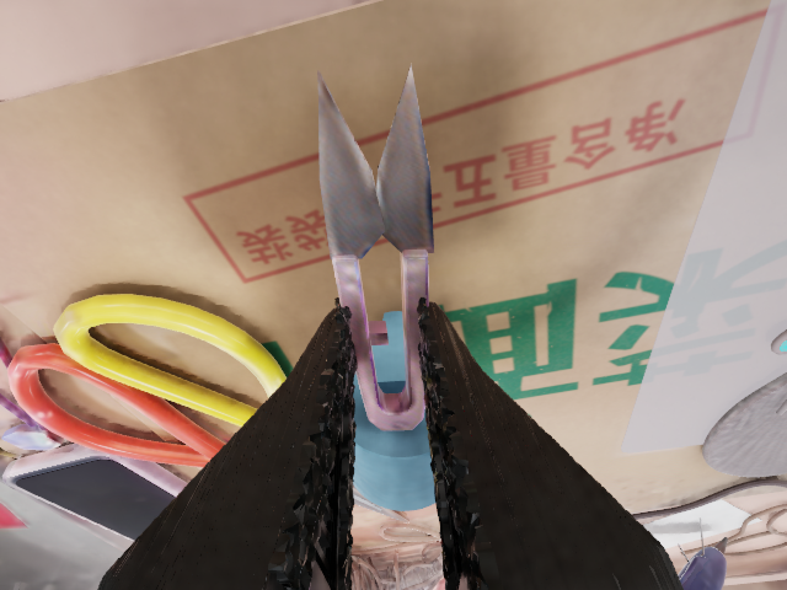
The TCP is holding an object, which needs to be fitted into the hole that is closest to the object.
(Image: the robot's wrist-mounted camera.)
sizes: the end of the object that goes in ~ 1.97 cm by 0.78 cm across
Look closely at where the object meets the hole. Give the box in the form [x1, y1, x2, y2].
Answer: [220, 170, 510, 460]
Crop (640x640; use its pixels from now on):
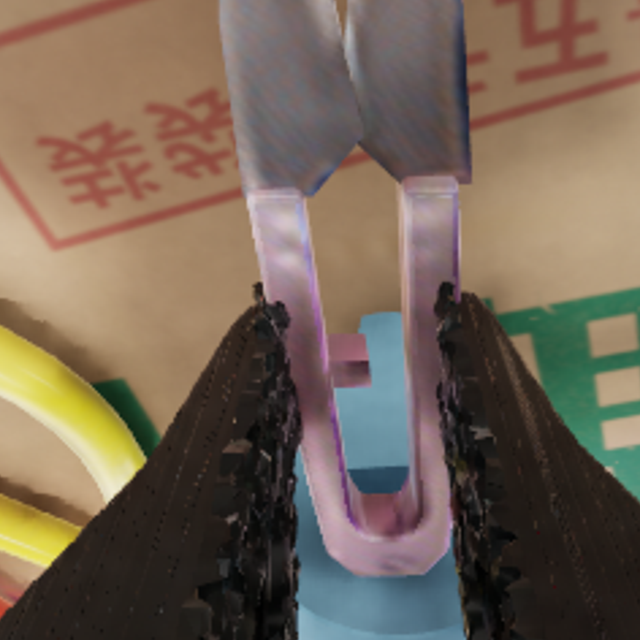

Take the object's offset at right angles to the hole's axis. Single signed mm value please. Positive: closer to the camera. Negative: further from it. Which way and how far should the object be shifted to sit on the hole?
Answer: -11.4

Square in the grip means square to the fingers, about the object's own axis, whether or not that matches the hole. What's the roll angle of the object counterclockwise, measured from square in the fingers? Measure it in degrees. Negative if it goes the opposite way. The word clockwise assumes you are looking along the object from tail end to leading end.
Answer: -2.0

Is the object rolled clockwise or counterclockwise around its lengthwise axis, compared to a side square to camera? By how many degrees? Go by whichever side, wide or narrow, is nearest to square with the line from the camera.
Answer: clockwise, 4.6°

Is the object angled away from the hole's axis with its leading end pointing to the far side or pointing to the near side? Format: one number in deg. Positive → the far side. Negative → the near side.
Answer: -1.1

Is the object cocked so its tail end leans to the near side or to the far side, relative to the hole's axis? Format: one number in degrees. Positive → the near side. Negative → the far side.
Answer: -1.1

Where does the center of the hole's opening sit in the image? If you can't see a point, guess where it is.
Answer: (399, 488)

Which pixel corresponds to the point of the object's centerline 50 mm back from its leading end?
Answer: (364, 312)

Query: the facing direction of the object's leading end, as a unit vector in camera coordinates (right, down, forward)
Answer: [0.06, 0.73, 0.68]

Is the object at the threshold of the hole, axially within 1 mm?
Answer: yes

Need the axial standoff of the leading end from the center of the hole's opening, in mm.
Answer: 0.4 mm

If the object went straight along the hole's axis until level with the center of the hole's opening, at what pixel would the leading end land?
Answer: (387, 555)

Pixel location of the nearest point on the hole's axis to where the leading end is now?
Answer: (399, 487)
